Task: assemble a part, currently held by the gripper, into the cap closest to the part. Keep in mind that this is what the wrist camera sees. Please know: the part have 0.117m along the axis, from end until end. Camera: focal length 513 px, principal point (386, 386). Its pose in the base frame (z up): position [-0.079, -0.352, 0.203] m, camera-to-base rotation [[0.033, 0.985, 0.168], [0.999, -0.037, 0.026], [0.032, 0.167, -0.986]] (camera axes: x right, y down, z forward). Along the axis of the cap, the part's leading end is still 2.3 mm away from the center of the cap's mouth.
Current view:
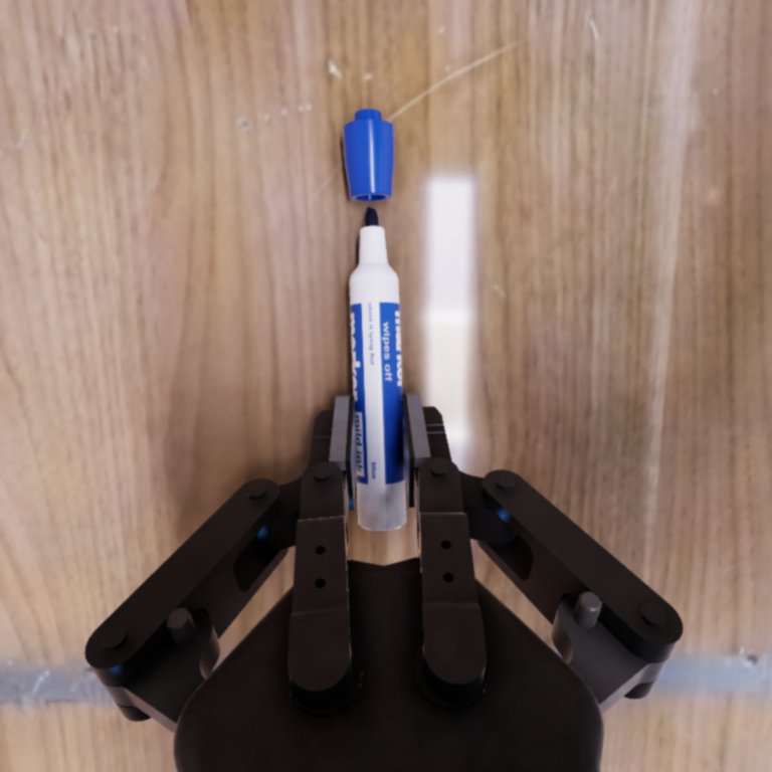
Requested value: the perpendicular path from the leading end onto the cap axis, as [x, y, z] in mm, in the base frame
[0.0, 0.5, 1.8]
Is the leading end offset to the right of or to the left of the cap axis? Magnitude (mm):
0.5 mm left
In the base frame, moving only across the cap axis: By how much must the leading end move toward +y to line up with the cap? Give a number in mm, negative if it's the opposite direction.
0.5
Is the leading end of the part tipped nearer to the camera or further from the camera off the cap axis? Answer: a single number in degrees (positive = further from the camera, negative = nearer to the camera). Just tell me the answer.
7
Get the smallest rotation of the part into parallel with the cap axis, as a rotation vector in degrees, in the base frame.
[0, 7, 0]
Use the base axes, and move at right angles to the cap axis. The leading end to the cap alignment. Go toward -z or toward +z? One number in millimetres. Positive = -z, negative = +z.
-1.8
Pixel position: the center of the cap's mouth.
(370, 197)
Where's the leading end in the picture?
(369, 205)
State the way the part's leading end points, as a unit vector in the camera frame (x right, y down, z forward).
[-0.03, -1.00, -0.05]
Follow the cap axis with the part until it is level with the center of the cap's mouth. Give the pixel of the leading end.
(369, 198)
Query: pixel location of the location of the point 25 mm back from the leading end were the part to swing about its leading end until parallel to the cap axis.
(372, 275)
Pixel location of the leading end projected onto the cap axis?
(371, 204)
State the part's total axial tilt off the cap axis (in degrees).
7
